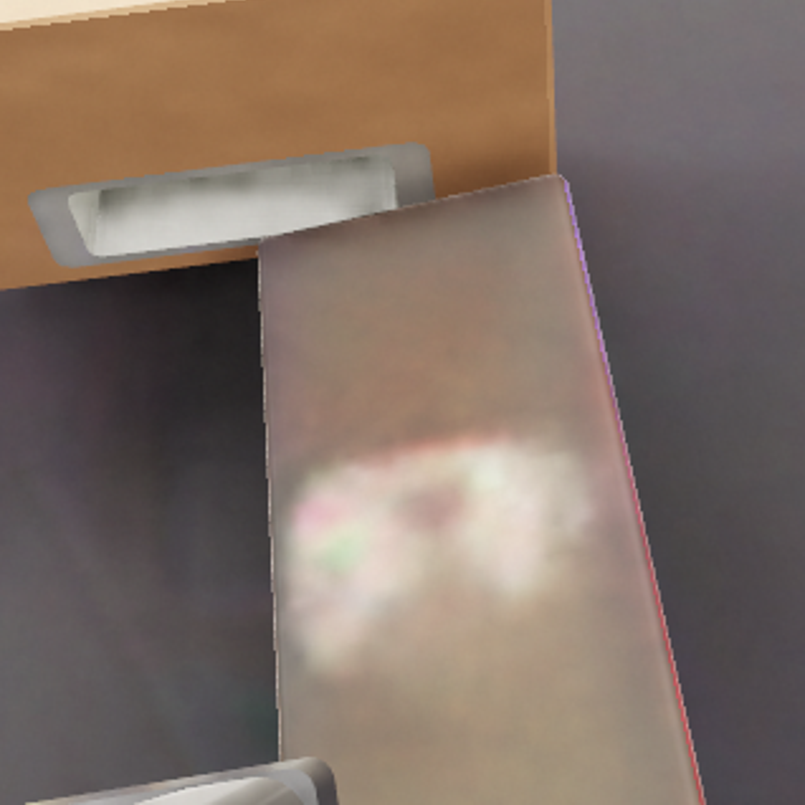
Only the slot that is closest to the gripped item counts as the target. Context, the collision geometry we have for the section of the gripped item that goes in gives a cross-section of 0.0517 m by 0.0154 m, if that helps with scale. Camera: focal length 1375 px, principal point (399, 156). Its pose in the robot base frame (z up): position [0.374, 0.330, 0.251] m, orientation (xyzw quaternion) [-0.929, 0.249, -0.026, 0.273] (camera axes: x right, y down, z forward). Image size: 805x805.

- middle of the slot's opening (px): (236, 207)
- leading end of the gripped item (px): (417, 226)
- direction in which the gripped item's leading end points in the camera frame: [-0.10, -0.78, 0.62]
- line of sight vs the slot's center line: 48 deg
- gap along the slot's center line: 2.1 mm
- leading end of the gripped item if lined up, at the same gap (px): (236, 216)
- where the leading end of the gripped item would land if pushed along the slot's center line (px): (416, 216)
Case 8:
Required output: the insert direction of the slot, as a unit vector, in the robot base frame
[0.39, 0.90, -0.20]
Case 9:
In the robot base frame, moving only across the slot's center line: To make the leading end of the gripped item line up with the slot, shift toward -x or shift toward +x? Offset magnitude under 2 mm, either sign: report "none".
-x
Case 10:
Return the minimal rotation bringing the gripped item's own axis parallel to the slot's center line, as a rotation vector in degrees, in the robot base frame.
[-5, 2, -1]
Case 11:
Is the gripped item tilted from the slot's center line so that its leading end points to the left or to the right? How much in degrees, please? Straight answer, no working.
left, 1 deg
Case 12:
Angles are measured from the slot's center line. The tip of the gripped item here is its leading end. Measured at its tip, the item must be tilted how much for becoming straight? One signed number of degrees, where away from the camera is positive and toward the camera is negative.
+5°
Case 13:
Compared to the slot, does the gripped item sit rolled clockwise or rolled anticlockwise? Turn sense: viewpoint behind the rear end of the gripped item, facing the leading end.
anticlockwise
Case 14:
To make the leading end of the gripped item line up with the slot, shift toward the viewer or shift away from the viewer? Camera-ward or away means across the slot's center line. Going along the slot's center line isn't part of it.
toward
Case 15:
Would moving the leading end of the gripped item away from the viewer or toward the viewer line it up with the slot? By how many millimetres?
toward, 4.8 mm
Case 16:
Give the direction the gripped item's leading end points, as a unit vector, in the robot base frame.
[0.38, 0.92, -0.11]
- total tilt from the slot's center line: 5 deg
